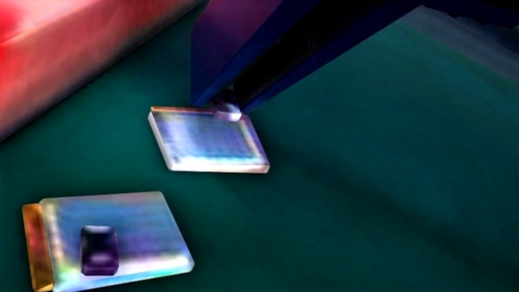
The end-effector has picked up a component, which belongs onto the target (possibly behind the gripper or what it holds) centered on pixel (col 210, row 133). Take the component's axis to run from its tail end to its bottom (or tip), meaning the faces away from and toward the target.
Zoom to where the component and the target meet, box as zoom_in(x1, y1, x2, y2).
zoom_in(100, 30, 300, 230)
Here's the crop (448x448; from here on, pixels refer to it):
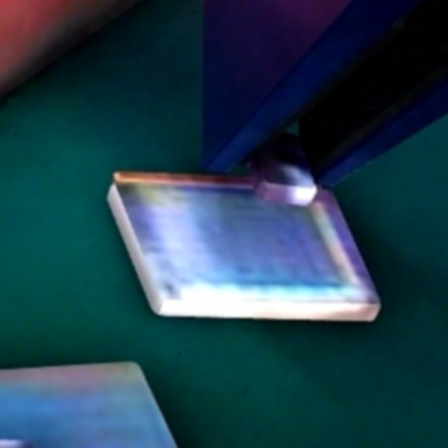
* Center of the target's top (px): x=248, y=231
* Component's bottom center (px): x=275, y=172
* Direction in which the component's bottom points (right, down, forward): [-0.36, 0.72, 0.59]
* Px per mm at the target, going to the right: 6.5
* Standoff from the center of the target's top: 15.4 mm
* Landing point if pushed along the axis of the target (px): x=243, y=250
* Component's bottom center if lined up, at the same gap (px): x=279, y=154
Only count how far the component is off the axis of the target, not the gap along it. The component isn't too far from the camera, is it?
No, it isn't.
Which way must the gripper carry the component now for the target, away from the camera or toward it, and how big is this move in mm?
Away from the camera, 4.8 mm.
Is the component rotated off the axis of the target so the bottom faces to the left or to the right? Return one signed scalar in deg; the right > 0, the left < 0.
0
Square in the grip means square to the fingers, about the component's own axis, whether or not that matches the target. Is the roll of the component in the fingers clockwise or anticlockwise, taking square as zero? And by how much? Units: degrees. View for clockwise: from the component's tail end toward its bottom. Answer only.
0°
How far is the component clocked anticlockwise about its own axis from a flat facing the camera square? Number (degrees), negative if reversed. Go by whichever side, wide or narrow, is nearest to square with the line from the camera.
25
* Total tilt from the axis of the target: 0°
